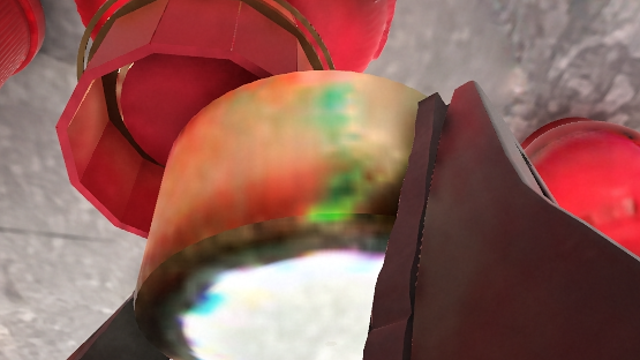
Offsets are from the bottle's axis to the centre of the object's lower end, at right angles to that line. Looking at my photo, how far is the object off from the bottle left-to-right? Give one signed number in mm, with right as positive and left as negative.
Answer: +19.3 mm
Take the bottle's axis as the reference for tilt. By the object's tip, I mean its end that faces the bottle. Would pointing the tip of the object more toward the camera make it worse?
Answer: Yes
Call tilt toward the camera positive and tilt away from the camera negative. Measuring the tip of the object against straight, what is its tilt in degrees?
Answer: +10°
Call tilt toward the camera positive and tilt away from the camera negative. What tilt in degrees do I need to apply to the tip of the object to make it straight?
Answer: -10°
